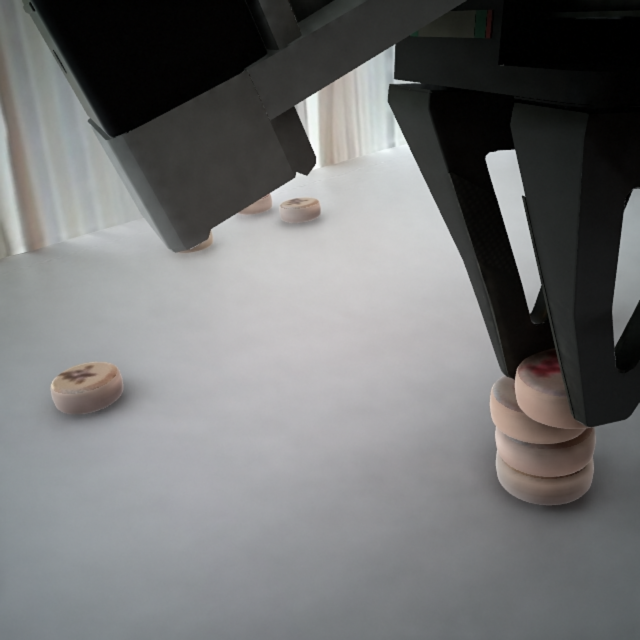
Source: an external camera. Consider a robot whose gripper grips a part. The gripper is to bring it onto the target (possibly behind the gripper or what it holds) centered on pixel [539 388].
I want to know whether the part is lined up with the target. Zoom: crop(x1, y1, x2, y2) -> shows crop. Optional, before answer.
crop(420, 290, 640, 510)
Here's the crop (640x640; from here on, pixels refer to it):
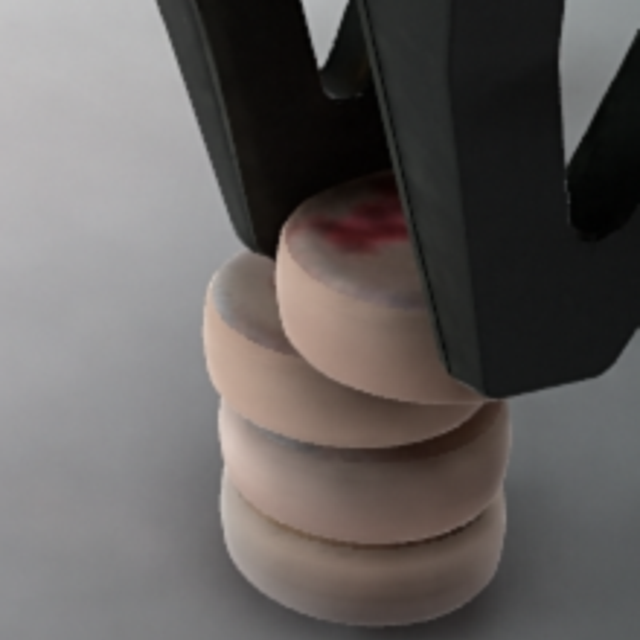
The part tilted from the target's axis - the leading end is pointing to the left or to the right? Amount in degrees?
Right, 1°
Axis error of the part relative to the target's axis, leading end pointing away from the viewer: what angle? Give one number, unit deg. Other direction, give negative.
+1
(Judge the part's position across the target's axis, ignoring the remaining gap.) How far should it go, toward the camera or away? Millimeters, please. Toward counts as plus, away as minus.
-11.2 mm
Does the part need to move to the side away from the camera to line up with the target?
Yes
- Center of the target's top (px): (349, 286)
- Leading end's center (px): (435, 329)
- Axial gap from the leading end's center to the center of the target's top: 2.6 mm
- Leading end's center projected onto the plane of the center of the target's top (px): (434, 355)
